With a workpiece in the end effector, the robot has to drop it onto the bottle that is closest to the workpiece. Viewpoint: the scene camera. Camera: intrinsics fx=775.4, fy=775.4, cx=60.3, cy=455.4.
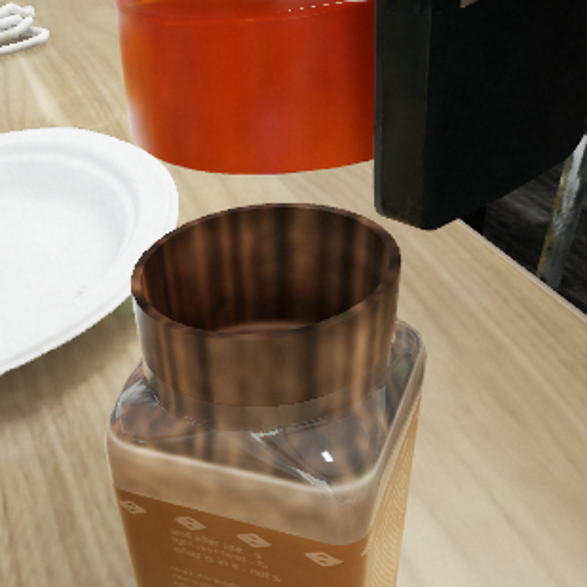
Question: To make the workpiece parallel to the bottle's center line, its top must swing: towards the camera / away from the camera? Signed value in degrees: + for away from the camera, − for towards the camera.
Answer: 0
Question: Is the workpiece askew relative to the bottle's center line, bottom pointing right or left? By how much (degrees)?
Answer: 0°
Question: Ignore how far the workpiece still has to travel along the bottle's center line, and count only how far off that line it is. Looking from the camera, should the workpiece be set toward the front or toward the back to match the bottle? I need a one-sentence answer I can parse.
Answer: It should be set toward the front.
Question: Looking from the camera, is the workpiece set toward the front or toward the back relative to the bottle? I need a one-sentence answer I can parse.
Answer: It is set toward the back.
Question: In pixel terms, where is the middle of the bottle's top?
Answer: (259, 264)
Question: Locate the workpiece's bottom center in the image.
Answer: (302, 97)
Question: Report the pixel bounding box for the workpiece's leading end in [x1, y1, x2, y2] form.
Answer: [130, 35, 499, 176]
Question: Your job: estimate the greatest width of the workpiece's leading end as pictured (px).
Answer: 373 px
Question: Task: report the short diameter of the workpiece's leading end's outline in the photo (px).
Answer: 132 px
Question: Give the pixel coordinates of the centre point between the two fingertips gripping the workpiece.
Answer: (319, 145)
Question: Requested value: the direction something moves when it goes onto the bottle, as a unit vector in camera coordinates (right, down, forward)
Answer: [0.20, 0.72, 0.66]
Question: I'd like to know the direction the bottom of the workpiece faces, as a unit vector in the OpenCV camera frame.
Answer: [0.20, 0.72, 0.66]
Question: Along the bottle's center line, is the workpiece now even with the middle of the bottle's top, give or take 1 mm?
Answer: no
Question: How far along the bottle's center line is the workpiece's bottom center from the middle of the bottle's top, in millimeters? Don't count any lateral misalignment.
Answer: 20 mm
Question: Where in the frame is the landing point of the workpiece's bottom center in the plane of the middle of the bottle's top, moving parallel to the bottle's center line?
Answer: (301, 242)
